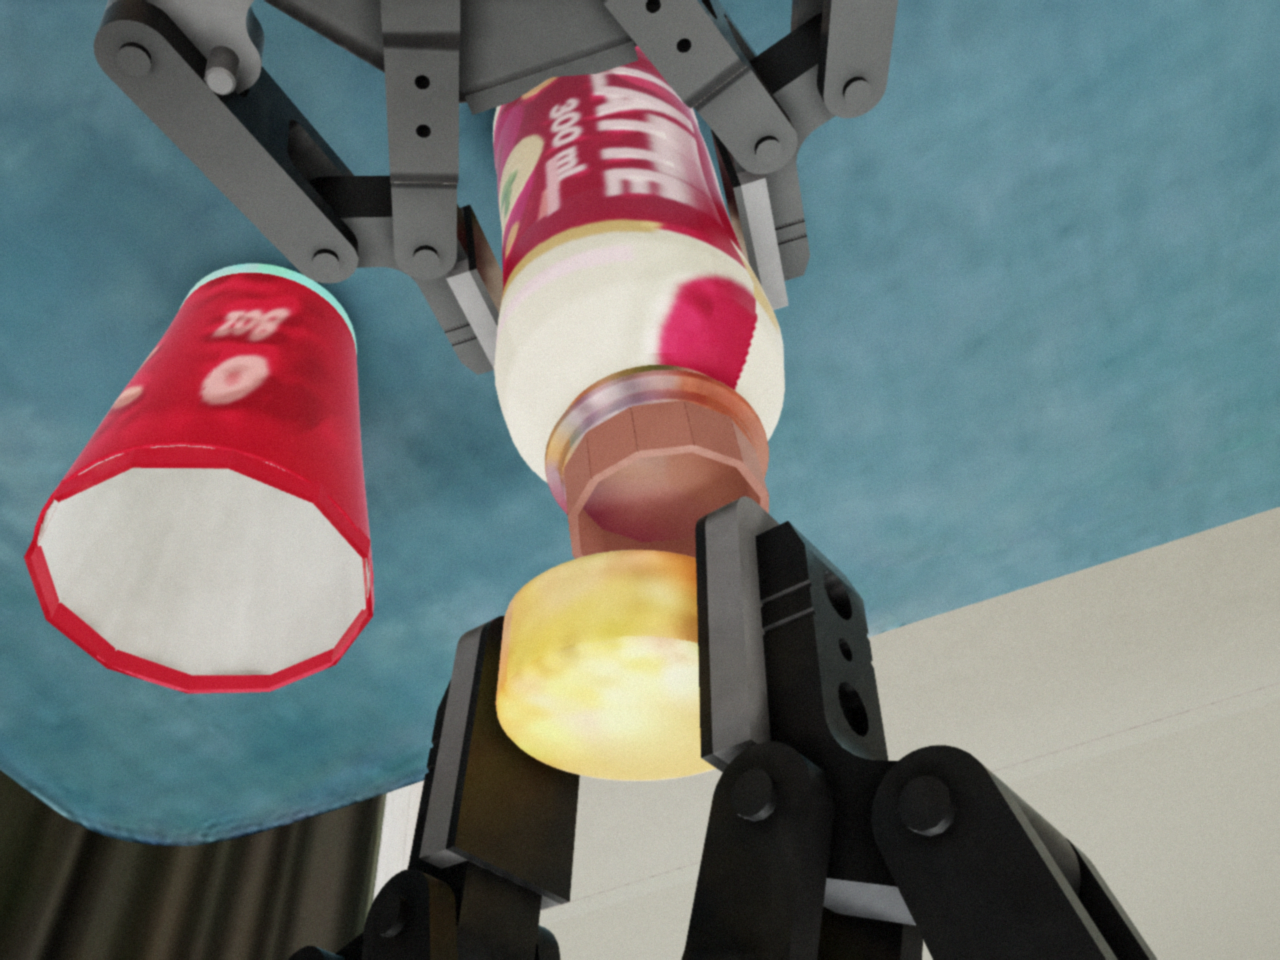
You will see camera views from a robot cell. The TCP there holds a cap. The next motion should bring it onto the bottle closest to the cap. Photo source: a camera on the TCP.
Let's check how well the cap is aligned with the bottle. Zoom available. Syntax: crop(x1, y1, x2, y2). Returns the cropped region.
crop(400, 280, 900, 780)
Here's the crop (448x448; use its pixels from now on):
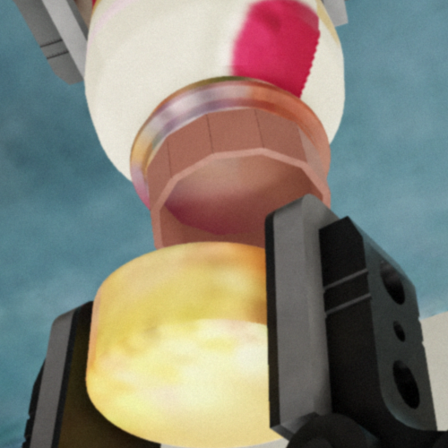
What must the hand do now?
Swing the cap's rear end 8° right and 7° to the near side, pivoting on its leading end. Move the cap 7 mm right and 1 mm to the far side. Then slide it straight on.
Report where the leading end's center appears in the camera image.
(213, 308)
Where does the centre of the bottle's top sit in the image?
(241, 220)
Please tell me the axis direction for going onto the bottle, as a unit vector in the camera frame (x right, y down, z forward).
[-0.11, -0.63, 0.77]
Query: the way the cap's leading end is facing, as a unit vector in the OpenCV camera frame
[0.02, -0.73, 0.68]
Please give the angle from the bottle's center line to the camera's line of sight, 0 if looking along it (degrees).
43°
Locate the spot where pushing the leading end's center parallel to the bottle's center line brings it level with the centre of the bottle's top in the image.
(200, 221)
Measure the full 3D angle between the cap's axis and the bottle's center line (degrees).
11°
